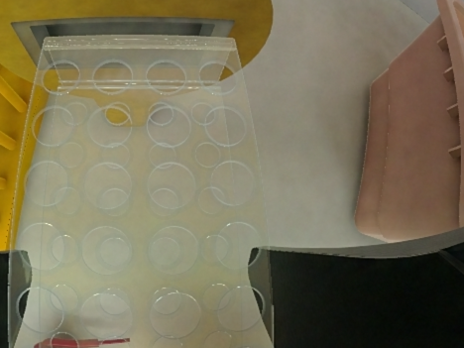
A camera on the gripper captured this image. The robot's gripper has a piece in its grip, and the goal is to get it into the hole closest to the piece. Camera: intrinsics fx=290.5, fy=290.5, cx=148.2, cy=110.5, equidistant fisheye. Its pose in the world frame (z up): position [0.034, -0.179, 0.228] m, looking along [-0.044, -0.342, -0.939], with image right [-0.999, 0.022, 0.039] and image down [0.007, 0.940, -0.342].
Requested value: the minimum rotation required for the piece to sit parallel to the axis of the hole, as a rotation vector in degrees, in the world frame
[-8, 0, 1]
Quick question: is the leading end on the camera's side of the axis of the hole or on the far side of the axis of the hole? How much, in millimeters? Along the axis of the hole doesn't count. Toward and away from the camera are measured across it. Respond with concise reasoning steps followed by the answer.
Leading end at [139, 61], hole at [122, 45]
Gap along the axis ≈ 8.4 mm
Pushed straight in, it lands at [139, 44]
Its miss has a component of 1.4 px towards the camera
Scale that way ≈ 1.25 px/mm
Offset = 1.4 / 1.25 = 1.1 mm
Answer: Camera's side, 1.1 mm
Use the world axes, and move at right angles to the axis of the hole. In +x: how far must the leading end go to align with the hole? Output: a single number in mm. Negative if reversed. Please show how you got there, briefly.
Move right ≈ -7.3 mm, along [-1.00, 0.00, -0.02]
Move away from the camera ≈ 1.1 mm, along [0.02, 0.00, -1.00]
x: -7.3 × -1.0 + 1.1 × 0.02 = 7.3 mm
Answer: 7.3
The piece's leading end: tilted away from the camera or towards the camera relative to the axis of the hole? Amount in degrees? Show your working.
If it were straight, the piece would be seen about 60° from end-on
It's seen about 52° from end-on
Its rear end leans 60 - 52 = 8° towards the camera, so its leading end points away from the camera
Answer: Away, 8°
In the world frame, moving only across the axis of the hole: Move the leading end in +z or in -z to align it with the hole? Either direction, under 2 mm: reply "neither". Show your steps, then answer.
Move right ≈ -7.3 mm, along [-1.00, 0.00, -0.02]
Move away from the camera ≈ 1.1 mm, along [0.02, 0.00, -1.00]
z: -7.3 × -0.02 + 1.1 × -1.0 = -1.0 mm
Answer: neither
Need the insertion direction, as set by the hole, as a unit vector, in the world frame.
[0.00, -1.00, 0.00]
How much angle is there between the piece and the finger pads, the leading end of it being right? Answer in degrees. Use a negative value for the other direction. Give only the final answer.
1
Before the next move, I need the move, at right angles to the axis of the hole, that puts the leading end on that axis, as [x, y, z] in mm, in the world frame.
[7.3, 0.0, -0.9]
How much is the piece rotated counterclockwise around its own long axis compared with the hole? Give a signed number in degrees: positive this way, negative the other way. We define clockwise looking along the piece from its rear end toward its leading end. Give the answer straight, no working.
1
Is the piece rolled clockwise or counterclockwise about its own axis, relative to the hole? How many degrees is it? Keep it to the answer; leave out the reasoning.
Counterclockwise, 1°
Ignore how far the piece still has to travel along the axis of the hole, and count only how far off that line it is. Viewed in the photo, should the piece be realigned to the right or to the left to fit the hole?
Left
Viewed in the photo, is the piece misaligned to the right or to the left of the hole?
Right
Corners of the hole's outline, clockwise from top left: [28, 25], [215, 24], [198, 65], [49, 66]
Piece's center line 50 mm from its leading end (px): [139, 180]
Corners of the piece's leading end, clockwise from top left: [44, 36], [234, 37], [216, 84], [62, 83]
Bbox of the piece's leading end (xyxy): [44, 36, 234, 84]
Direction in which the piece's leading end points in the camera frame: [-0.01, -0.88, 0.47]
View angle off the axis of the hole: 57°
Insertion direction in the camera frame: [-0.02, -0.94, 0.34]
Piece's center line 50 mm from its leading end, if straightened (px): [141, 183]
